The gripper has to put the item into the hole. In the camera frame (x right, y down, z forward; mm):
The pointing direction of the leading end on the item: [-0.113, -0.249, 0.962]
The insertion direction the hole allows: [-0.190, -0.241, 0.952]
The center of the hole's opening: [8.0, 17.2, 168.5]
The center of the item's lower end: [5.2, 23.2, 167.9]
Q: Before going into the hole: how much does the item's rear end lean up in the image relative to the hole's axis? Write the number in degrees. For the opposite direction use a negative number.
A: 0
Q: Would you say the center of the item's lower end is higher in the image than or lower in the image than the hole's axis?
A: Lower
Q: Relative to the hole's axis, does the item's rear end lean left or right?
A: Left
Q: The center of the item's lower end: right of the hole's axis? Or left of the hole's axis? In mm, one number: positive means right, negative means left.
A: -3.1
